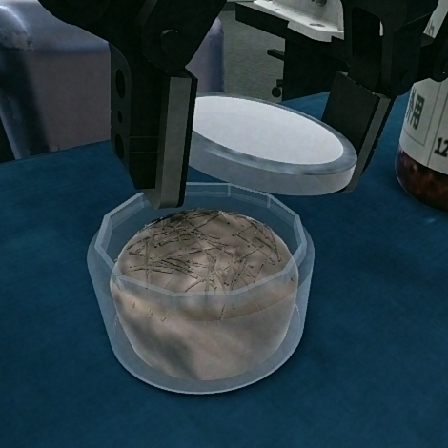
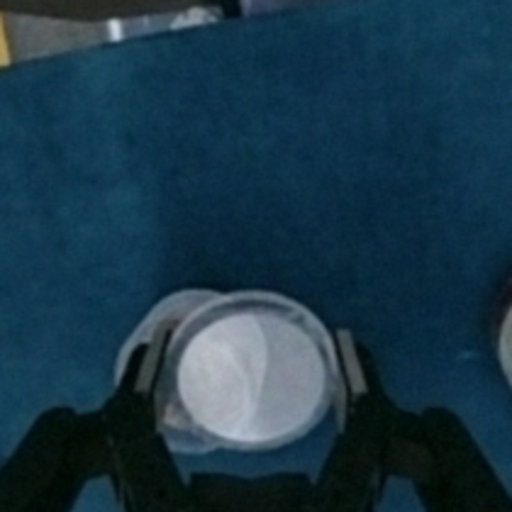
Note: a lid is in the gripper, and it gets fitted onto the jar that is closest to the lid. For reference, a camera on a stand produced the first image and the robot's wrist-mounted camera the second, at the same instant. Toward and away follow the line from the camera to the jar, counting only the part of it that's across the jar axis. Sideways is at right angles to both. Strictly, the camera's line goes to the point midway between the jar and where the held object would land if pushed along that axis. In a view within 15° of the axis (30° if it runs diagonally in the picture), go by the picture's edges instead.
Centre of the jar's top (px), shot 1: (206, 229)
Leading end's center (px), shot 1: (260, 148)
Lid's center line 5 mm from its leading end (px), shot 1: (263, 133)
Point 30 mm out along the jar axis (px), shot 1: (200, 121)
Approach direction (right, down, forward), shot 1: [-0.13, 0.77, 0.62]
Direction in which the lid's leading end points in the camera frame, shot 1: [-0.27, 0.79, 0.55]
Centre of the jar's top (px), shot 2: (181, 394)
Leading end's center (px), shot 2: (251, 367)
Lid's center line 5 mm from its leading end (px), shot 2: (251, 376)
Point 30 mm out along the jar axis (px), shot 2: (156, 448)
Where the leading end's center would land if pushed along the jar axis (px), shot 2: (255, 353)
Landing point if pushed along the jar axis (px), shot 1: (259, 175)
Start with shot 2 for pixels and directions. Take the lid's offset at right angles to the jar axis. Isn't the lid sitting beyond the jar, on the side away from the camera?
No
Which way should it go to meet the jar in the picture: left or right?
Left
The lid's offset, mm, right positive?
21.0 mm
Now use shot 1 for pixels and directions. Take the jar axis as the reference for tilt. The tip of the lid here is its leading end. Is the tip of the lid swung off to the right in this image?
No.
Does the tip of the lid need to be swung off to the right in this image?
Yes.
